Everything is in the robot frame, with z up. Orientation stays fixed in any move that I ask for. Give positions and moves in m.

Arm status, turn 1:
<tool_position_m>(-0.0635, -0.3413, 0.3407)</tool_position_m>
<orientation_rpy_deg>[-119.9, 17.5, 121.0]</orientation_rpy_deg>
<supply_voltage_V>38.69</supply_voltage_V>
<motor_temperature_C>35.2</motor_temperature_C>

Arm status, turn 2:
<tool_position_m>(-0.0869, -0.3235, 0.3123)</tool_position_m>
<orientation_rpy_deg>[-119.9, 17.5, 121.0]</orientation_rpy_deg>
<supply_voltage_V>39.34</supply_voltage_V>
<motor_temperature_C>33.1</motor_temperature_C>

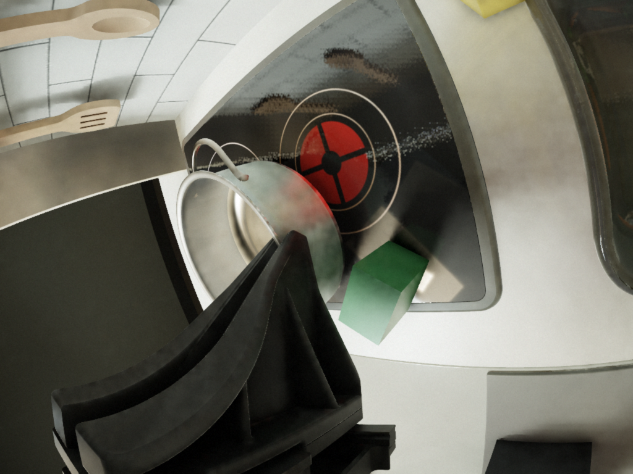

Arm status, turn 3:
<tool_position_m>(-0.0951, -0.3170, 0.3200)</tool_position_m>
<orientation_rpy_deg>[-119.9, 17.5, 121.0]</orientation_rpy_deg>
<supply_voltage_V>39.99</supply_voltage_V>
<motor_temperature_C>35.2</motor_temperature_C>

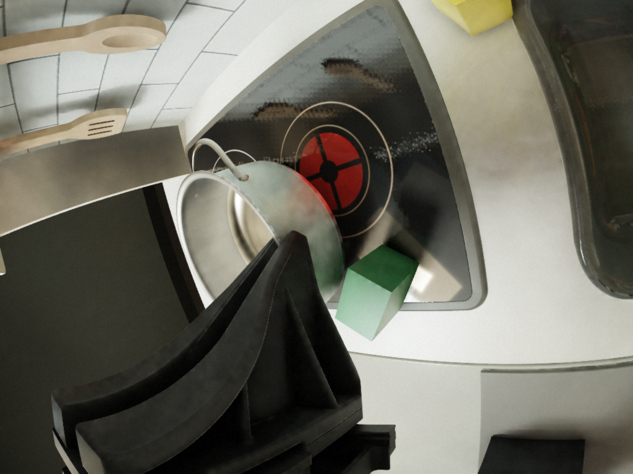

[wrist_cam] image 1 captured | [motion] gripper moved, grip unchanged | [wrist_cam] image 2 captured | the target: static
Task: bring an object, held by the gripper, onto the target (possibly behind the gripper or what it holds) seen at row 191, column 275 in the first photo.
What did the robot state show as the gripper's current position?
(-0.0951, -0.3170, 0.3200)
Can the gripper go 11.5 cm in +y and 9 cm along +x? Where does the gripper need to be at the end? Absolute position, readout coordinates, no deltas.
(-0.0051, -0.2020, 0.3200)
